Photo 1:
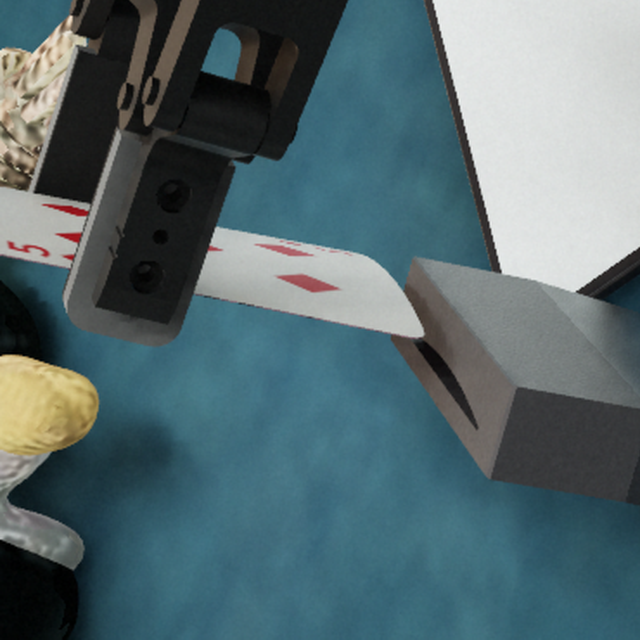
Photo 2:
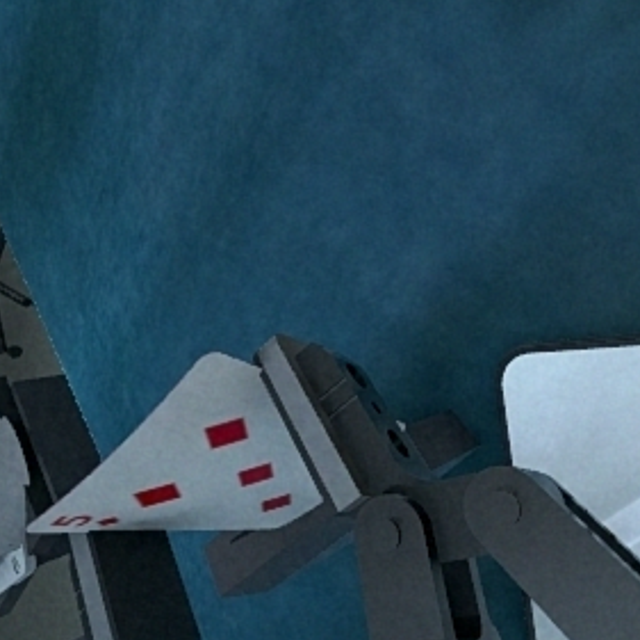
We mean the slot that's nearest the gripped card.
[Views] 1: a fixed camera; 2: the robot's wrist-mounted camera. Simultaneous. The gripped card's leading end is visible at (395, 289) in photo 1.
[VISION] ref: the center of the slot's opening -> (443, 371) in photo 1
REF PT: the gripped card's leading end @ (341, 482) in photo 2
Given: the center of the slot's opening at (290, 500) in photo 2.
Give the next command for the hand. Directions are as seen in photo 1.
Move the gripped card 14.4 mm down in the image and 19.3 mm towards the camera. Then push it straight in.
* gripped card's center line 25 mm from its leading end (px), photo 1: (278, 267)
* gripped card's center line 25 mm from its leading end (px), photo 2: (296, 476)
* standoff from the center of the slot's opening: 6.9 mm
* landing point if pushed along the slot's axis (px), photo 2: (352, 484)
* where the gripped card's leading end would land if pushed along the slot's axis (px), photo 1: (427, 295)
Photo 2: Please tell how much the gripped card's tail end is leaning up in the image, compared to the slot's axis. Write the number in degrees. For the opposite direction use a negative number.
0
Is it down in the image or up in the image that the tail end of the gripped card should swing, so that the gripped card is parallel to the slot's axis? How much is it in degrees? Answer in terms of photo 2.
0 degrees
